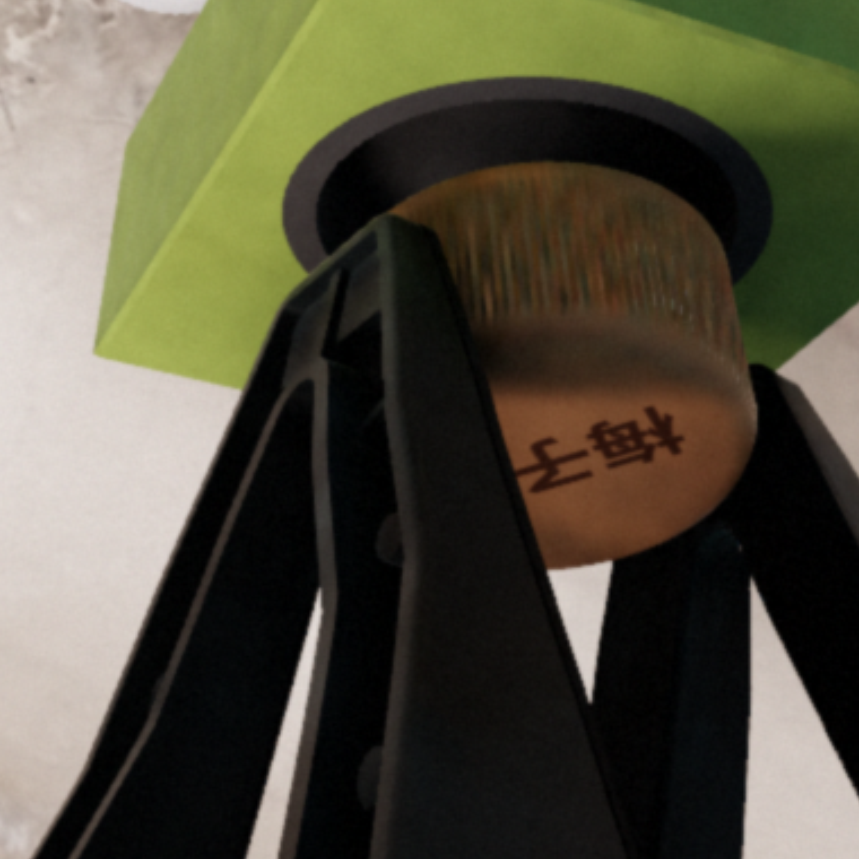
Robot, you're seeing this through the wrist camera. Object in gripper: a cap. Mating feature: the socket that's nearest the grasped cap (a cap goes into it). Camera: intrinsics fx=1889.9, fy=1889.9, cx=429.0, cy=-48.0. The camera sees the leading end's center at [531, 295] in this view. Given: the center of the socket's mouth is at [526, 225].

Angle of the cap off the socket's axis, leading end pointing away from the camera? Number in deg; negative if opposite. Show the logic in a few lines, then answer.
Leading end at [531, 295]
10 mm back along its center line: [544, 404]
If it were straight, that would be at [533, 415]
The difference has a component of 9.3 px closer to the camera
At about 6.6 px/mm, that's 9.3 / 6.6 = 1.4 mm
Its back end leans asin(1.4 / 10) = 8° that way, so its leading end points farther from the camera
Final answer: +8

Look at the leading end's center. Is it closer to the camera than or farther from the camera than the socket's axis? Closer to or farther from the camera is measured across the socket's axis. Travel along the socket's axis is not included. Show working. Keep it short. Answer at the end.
Leading end at [531, 295], socket at [526, 225]
Gap along the axis ≈ 5.9 mm
Pushed straight in, it lands at [530, 229]
Its miss has a component of 4.3 px farther from the camera
Scale that way ≈ 7.04 px/mm
Offset = 4.3 / 7.04 = 0.6 mm
Final answer: Farther

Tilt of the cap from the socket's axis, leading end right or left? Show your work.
Leading end at [531, 295]
10 mm back along its center line: [544, 404]
If it were straight, that would be at [533, 415]
The difference has a component of 10.7 px right
At about 13.8 px/mm, that's 10.7 / 13.8 = 0.8 mm
Its back end leans asin(0.8 / 10) = 5° that way, so its leading end points left
Final answer: Left
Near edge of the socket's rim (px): [523, 98]
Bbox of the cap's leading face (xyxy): [335, 160, 728, 414]
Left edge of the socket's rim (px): [316, 227]
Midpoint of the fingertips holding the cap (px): [549, 342]
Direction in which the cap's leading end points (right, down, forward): [-0.05, -0.65, 0.76]
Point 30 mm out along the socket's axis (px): [530, 600]
